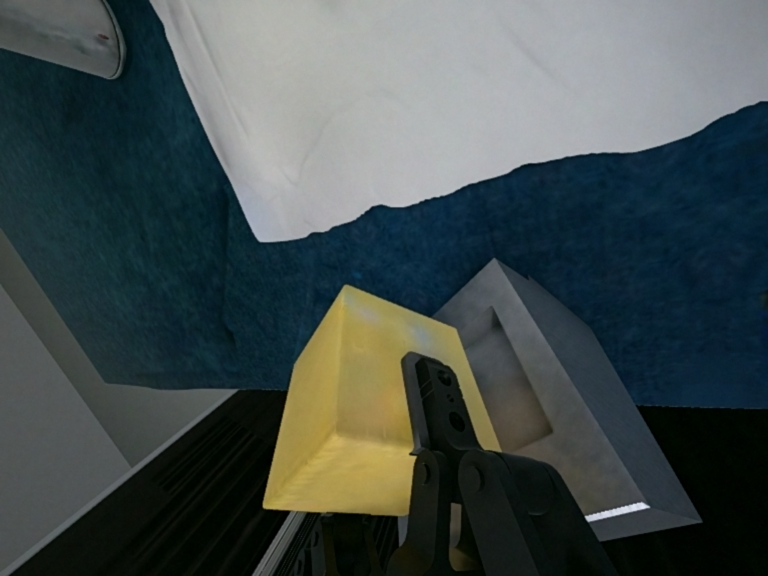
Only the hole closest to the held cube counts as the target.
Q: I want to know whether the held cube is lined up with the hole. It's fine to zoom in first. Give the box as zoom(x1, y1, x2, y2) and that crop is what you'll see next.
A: zoom(240, 156, 660, 576)
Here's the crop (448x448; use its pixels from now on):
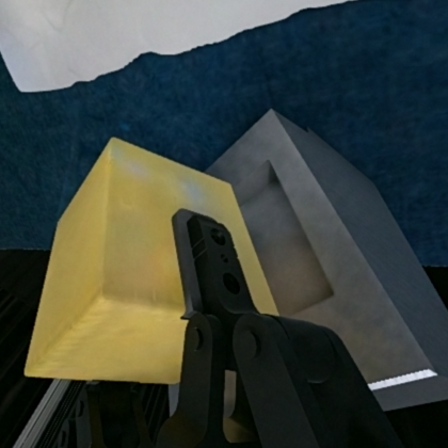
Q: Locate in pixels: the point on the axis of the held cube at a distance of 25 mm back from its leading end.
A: (163, 267)
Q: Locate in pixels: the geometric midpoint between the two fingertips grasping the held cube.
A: (149, 263)
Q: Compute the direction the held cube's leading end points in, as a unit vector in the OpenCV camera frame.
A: [0.85, 0.37, 0.37]
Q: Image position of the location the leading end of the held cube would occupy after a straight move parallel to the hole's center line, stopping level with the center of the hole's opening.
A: (228, 285)
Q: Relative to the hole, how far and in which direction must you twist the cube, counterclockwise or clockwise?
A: Twist it 1.5° clockwise.
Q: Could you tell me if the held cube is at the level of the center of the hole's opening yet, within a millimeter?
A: no
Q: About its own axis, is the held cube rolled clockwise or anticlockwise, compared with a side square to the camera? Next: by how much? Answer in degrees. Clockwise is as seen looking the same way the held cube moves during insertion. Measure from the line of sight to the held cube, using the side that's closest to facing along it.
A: 32.5 degrees anticlockwise
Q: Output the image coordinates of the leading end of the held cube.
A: (205, 277)
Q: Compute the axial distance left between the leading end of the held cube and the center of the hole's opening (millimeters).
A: 16
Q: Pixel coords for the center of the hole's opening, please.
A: (238, 250)
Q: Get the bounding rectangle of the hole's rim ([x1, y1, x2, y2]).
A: [187, 158, 336, 355]
